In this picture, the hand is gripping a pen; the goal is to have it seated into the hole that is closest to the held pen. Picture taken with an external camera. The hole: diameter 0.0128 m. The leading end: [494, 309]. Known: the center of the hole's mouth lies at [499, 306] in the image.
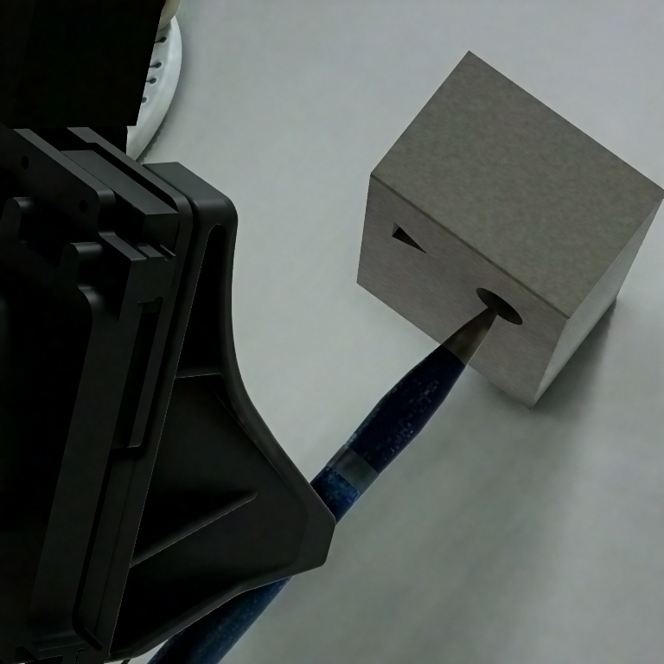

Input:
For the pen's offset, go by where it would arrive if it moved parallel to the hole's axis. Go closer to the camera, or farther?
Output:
Closer.
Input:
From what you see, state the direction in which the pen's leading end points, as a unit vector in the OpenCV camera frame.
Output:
[0.66, -0.74, 0.12]
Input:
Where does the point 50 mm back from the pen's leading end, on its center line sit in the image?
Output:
[347, 476]
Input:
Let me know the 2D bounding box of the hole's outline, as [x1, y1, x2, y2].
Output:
[475, 287, 522, 324]
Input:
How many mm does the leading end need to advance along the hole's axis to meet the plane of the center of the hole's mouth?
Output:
0.2 mm
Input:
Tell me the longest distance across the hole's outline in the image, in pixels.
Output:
58 px
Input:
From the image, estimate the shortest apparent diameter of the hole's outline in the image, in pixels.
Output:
16 px
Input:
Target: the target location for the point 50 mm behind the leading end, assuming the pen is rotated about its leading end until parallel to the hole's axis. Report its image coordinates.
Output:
[359, 483]
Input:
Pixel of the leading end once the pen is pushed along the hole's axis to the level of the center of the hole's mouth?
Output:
[494, 308]
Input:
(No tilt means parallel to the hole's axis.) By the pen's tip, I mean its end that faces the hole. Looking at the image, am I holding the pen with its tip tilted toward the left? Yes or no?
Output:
No
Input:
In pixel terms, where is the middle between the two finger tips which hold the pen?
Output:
[310, 523]
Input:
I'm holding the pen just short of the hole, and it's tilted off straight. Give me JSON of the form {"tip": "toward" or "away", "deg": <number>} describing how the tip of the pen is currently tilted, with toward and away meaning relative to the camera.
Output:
{"tip": "toward", "deg": 6}
